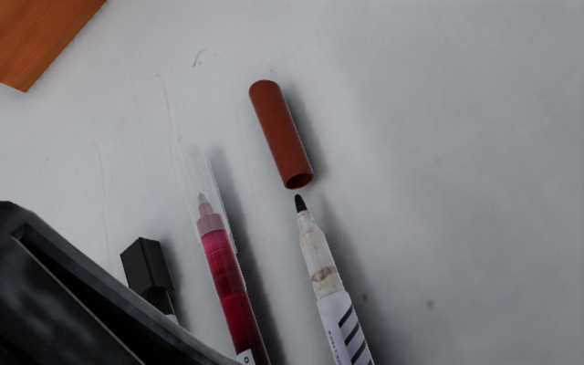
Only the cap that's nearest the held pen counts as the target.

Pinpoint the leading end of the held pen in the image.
(296,194)

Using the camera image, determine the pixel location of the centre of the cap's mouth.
(299,181)

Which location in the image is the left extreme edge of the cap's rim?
(286,186)

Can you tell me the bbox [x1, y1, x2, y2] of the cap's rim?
[286, 173, 312, 188]

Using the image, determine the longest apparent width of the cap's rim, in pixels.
27

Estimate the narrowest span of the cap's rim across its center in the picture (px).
12

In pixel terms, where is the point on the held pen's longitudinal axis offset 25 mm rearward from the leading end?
(320,263)

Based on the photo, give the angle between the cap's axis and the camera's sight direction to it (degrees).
63

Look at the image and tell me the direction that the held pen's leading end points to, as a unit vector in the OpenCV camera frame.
[-0.29, -0.84, 0.46]

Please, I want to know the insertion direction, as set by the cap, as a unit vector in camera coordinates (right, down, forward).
[-0.32, -0.83, 0.46]

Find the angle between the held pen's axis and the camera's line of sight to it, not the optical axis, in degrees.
64

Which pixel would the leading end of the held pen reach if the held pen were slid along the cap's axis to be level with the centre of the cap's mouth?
(291,181)

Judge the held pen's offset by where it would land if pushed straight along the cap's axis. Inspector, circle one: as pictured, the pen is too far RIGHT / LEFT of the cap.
Left

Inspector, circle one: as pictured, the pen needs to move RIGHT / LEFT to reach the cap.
Right

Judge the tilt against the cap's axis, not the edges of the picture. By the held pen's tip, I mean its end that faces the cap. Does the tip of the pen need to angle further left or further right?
Further left

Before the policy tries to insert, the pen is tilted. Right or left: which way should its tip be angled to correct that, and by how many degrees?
Left, 2 degrees
